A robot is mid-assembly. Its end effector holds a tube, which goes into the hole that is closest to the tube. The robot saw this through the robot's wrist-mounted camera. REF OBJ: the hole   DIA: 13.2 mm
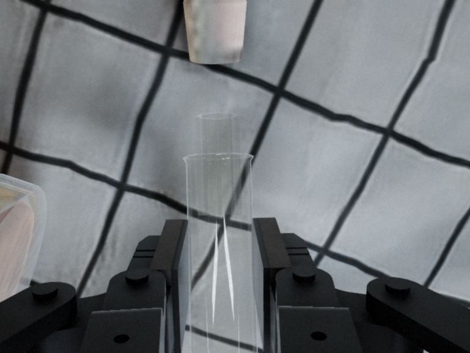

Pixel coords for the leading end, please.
(217, 115)

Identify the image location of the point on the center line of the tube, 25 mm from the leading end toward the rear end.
(219, 199)

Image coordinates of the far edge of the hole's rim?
(215, 57)

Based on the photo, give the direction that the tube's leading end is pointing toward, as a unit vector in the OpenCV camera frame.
[-0.03, -0.99, 0.11]

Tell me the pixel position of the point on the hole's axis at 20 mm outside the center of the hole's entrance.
(216, 128)

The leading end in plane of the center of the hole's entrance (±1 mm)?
No

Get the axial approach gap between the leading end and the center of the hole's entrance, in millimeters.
16.8

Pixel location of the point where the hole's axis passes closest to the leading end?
(216, 117)

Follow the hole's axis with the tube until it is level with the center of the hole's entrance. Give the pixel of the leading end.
(216, 59)

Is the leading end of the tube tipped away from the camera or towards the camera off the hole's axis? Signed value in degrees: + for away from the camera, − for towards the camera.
23.7

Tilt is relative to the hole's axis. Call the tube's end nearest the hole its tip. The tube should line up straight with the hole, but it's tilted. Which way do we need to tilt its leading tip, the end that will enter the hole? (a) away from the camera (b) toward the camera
b

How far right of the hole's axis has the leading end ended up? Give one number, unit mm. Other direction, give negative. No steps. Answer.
0.2
